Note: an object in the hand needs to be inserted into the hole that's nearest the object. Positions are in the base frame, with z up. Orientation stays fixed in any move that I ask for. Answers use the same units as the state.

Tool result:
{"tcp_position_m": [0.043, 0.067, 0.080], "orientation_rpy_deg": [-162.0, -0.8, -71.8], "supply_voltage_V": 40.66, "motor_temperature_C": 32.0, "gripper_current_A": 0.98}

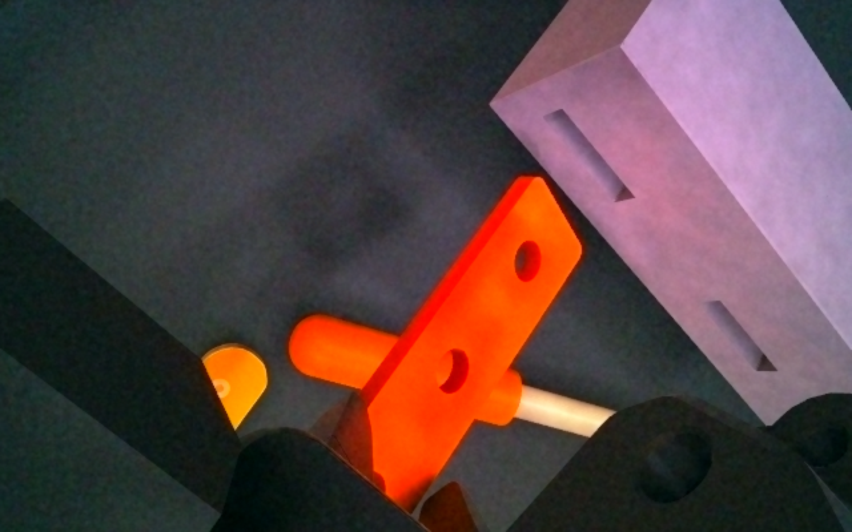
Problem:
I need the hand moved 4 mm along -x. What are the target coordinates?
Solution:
[0.039, 0.067, 0.080]

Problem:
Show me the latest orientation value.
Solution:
[-162.0, -0.8, -71.8]
